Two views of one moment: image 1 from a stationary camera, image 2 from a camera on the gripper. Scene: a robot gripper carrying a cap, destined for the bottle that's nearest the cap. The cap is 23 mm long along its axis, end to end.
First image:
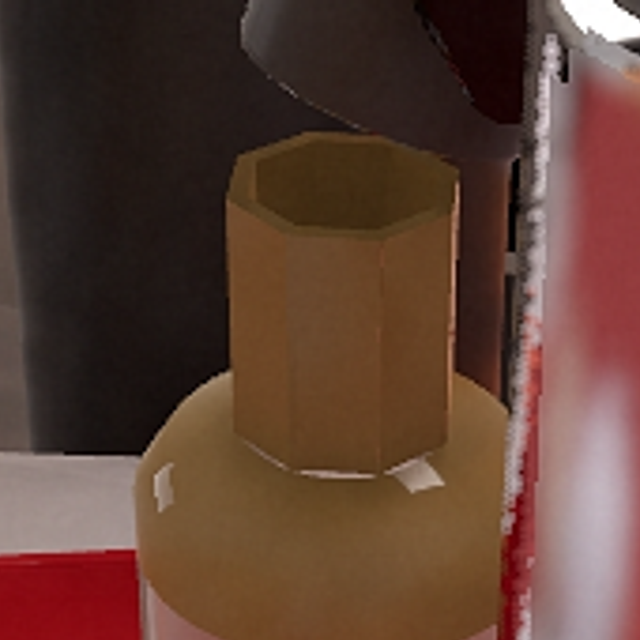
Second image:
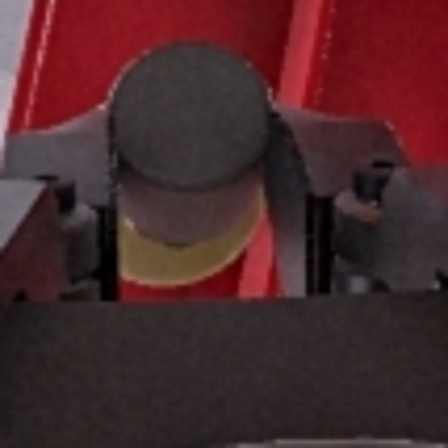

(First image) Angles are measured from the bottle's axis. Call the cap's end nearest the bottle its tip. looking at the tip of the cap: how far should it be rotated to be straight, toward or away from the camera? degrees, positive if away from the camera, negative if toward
+9°

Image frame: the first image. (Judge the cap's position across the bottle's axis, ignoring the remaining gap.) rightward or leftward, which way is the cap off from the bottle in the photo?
rightward

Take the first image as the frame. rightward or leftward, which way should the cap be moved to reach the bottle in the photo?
leftward

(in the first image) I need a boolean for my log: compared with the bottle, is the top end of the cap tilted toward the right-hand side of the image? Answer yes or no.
yes

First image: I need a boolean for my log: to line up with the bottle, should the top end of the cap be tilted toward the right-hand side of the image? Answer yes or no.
no

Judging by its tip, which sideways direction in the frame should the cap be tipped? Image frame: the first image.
Right
